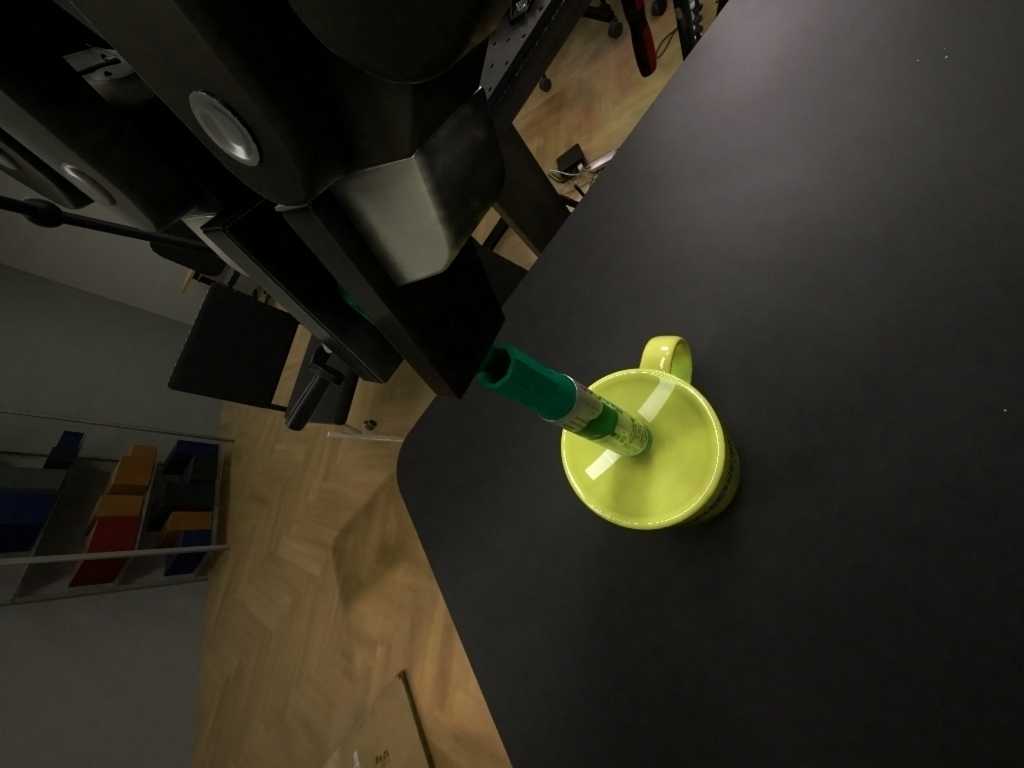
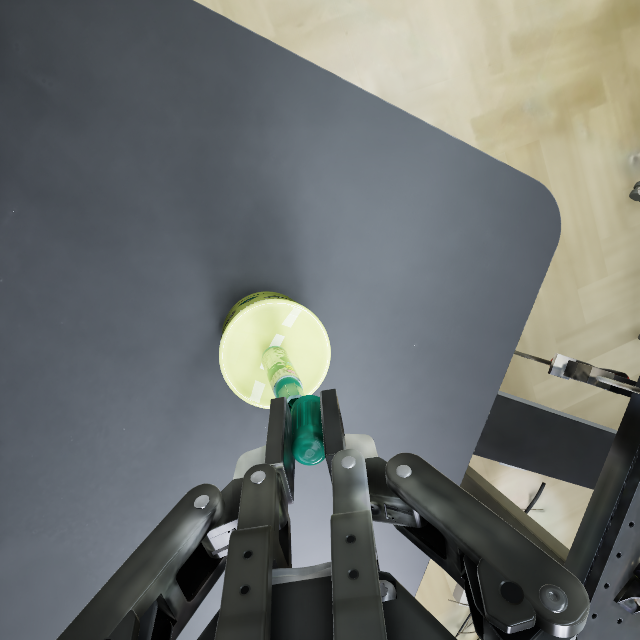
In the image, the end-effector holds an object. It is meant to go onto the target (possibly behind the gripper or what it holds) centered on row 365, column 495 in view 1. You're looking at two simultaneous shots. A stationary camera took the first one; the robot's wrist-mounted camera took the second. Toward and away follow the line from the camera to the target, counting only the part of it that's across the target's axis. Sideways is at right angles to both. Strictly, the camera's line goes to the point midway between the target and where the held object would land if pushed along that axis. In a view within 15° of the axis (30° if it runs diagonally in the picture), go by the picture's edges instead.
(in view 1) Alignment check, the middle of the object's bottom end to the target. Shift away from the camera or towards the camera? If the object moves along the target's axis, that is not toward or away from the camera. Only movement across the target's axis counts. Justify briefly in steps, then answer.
View 1: leading end at (463, 352), target at (495, 365)
View 2: leading end at (310, 411), target at (296, 407)
Let g be the gap along the axis, d the offset away from view 1's camera, and s the offset downward in view 1
s ≈ 0.9 mm
In view 1 it looks 8.6 mm out along the axis: 0.71 g + 0.71 d - 0.01 s = 8.6
In view 2 it looks 5.3 mm across the axis (right is positive): 0.86 d + 0.5 s = 5.3
Solving: g = 6.5 mm, d = 5.6 mm
So: Towards
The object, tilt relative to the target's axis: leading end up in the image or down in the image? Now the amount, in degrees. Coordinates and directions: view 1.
Down, 10°
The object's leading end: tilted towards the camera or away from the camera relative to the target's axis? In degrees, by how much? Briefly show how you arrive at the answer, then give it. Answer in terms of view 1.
Leading end at (463, 352)
10 mm back along its center line: (440, 331)
If it were straight, that would be at (432, 336)
The difference has a component of 3.6 px towards the camera
At about 2.52 px/mm, that's 3.6 / 2.52 = 1.4 mm
Its rear end leans asin(1.4 / 10) = 8° that way, so its leading end points away from the camera
So: Away, 8°
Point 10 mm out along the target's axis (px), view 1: (468, 351)
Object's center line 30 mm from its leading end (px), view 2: (310, 447)
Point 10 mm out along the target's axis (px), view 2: (299, 414)
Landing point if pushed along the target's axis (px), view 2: (307, 406)
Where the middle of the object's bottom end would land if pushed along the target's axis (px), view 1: (480, 361)
